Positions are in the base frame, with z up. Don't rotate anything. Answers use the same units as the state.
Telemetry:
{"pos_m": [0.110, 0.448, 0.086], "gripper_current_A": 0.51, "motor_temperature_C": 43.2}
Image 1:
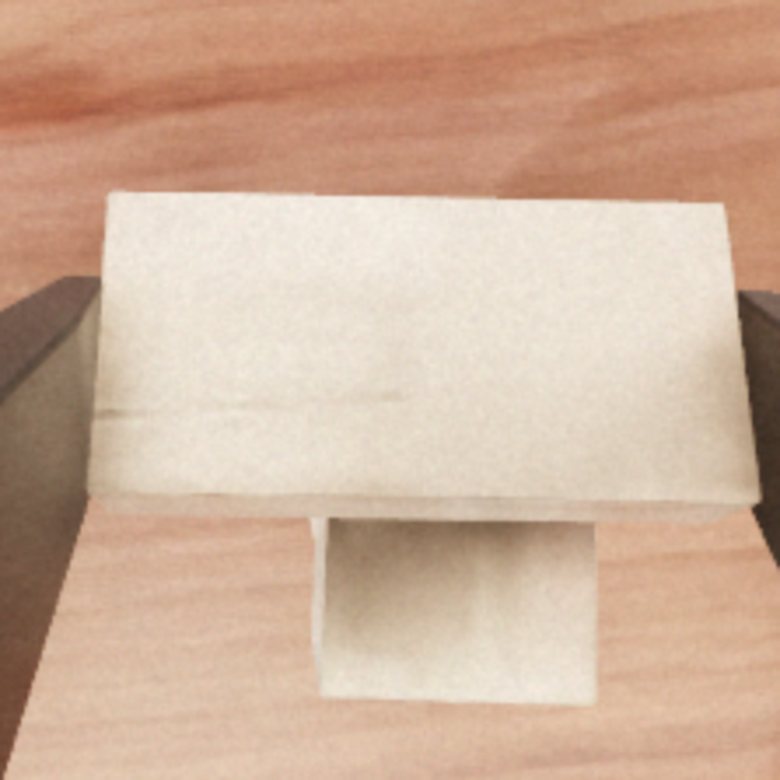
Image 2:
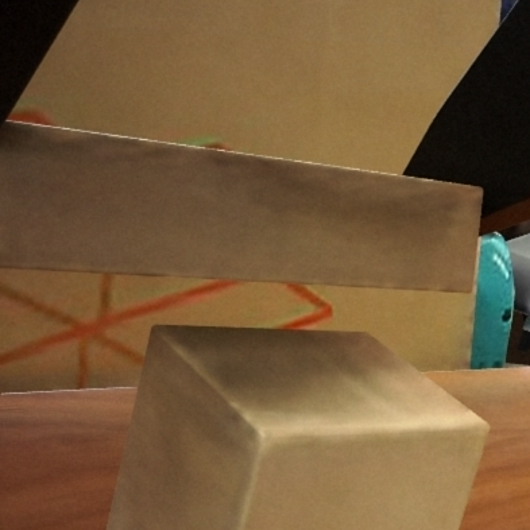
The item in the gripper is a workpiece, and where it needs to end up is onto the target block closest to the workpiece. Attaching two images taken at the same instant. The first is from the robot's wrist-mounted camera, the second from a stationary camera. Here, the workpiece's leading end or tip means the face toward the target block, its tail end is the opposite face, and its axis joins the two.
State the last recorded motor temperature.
43.2 C
